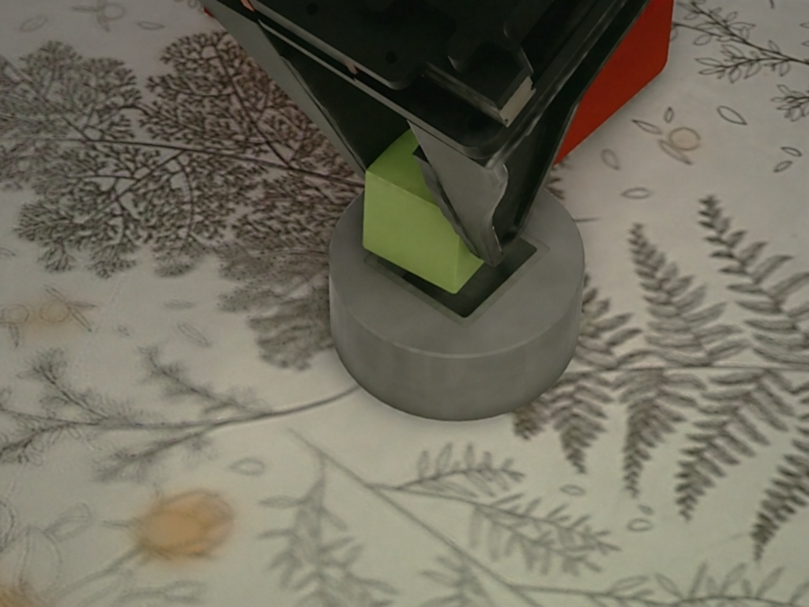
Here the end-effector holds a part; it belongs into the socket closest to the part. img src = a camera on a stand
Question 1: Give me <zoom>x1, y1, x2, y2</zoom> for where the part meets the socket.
<zoom>270, 110, 660, 500</zoom>
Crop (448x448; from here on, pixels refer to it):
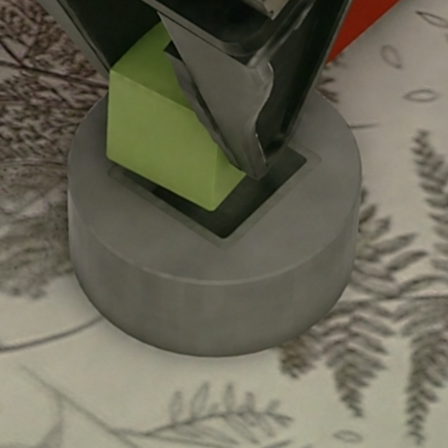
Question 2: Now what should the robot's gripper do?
Tilt the part's rear end 2° left and 3° closer to the camera, pivoting on its leading end. Roll it 6° clockwise, as seen from its rear end. Shift the part 0.4 cm right and 0.3 cm closer to the camera. Then guide it straight in.
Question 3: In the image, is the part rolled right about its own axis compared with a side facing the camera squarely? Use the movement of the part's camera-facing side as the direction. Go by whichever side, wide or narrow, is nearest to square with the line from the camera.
No
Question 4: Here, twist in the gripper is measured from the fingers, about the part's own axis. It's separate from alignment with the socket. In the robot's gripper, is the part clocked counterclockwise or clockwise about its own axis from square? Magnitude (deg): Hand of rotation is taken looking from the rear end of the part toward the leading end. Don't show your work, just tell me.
Counterclockwise, 7°
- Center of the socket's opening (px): (214, 166)
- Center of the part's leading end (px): (193, 147)
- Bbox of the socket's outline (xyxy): [119, 94, 309, 240]
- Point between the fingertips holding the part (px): (224, 70)
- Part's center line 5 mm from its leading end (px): (194, 130)
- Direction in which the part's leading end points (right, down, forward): [-0.04, 0.66, 0.75]
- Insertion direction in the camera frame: [0.00, 0.62, 0.78]
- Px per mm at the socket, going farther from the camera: 4.0
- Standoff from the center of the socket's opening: 0.2 cm
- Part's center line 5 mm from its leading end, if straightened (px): (193, 131)
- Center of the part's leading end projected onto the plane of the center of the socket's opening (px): (193, 153)
